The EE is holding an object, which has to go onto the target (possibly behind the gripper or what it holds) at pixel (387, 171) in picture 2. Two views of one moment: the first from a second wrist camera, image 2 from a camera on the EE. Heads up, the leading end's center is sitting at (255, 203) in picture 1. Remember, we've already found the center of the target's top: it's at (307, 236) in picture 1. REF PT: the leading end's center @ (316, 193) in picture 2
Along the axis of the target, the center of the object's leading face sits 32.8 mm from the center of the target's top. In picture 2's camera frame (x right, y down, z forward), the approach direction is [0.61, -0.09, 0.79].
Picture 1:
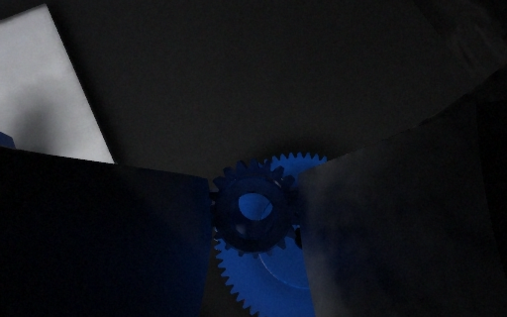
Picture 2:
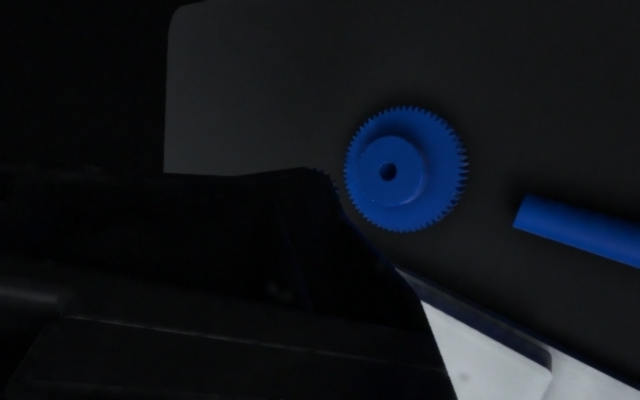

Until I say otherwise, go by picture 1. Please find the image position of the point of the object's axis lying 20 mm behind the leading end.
(252, 215)
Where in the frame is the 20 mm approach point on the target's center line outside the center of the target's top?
(319, 232)
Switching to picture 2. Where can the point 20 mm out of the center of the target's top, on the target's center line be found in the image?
(367, 172)
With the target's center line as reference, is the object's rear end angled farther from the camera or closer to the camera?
Closer
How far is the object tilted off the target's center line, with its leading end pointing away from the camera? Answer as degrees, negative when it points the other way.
7
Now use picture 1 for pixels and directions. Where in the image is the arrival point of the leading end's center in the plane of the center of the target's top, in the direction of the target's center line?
(252, 216)
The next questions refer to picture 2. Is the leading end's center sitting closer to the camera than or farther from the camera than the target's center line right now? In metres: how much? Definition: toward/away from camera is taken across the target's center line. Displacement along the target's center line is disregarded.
Farther, 0.0179 m
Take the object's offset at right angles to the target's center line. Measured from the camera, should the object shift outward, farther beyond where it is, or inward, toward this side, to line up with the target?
Inward
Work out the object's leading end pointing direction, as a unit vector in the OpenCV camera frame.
[0.47, -0.32, 0.82]
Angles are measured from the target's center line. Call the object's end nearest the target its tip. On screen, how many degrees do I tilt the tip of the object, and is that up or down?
13°, down
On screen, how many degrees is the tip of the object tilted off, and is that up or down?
13°, up
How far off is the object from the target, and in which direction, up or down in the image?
7.3 mm down
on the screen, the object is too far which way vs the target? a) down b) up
a
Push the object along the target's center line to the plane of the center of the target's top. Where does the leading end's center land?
(356, 188)
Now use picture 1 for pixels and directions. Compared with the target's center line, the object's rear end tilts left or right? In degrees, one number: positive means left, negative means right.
4
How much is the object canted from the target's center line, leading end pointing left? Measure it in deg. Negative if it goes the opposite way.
-4
